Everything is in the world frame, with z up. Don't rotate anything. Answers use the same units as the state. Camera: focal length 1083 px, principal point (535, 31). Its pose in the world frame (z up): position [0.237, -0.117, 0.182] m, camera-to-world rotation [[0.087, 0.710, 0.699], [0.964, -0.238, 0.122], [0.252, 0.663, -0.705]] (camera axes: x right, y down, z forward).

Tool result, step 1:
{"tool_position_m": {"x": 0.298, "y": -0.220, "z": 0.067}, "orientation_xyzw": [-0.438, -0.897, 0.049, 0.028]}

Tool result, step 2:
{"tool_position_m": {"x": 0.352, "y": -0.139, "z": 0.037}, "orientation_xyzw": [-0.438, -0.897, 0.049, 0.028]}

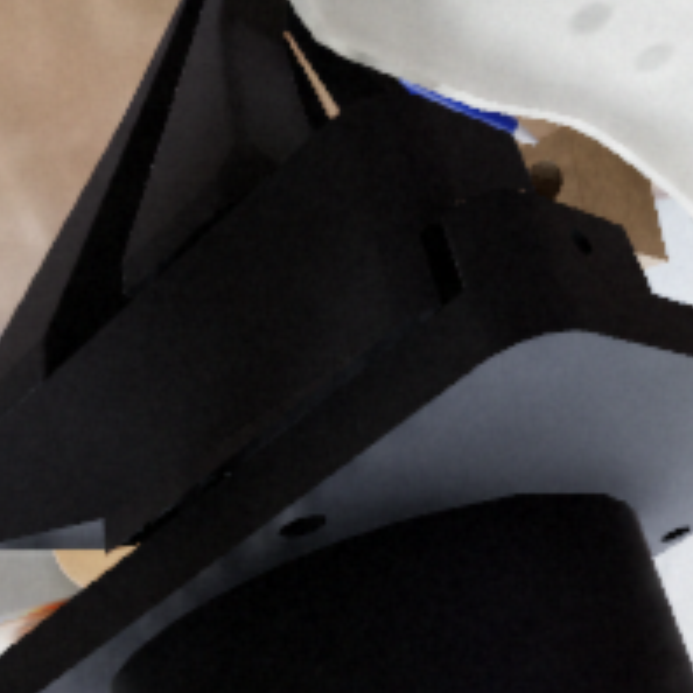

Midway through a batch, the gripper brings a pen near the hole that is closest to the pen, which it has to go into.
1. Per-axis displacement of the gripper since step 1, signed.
{"x": 0.054, "y": 0.081, "z": -0.030}

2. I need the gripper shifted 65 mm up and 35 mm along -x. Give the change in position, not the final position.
{"x": -0.035, "y": 0.000, "z": 0.065}

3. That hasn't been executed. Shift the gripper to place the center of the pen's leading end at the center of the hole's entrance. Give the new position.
{"x": 0.370, "y": -0.138, "z": 0.034}

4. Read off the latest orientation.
[-0.438, -0.897, 0.049, 0.028]
